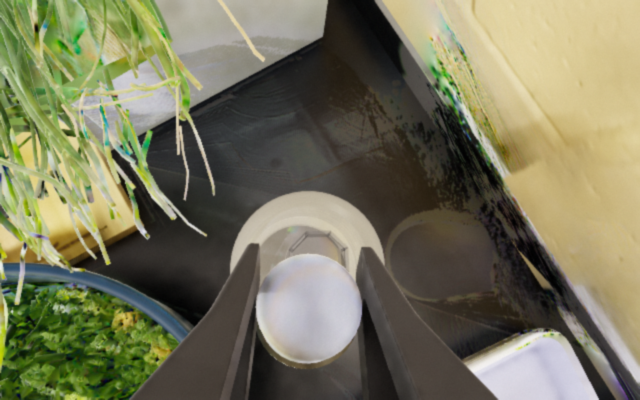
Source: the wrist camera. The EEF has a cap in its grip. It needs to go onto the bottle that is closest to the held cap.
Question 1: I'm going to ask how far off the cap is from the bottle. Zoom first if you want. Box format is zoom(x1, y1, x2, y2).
zoom(240, 100, 540, 400)
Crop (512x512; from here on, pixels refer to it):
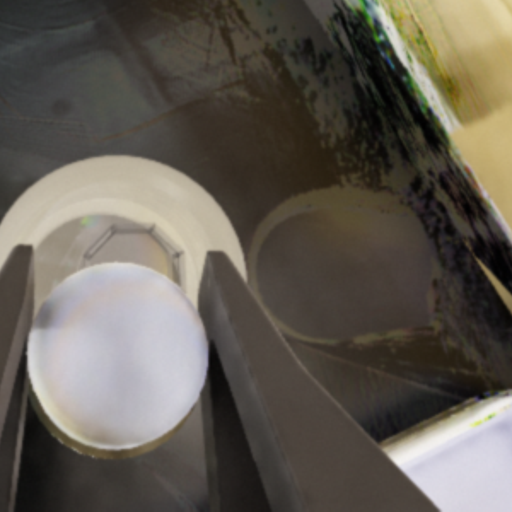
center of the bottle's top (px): [135, 273]
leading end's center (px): [113, 364]
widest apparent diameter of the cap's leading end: 182 px
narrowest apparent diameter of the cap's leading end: 176 px
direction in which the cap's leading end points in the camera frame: [-0.07, 0.37, 0.92]
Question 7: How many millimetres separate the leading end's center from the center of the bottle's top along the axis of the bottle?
Hard to tell from nearly end-on: about 28 to 47 mm. A look from the side would settle it.
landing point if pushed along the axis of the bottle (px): [107, 352]
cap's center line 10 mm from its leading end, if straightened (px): [116, 368]
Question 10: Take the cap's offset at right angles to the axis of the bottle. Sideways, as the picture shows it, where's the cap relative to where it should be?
Too far left
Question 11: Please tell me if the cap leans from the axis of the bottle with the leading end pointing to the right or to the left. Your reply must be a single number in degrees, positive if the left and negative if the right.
0
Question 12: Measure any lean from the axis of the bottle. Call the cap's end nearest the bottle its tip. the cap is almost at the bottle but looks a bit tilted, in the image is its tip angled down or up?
its tip is angled down.
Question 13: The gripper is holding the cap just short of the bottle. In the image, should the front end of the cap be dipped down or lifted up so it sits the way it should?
up
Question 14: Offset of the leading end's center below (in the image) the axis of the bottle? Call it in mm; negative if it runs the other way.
18
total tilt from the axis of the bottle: 12°
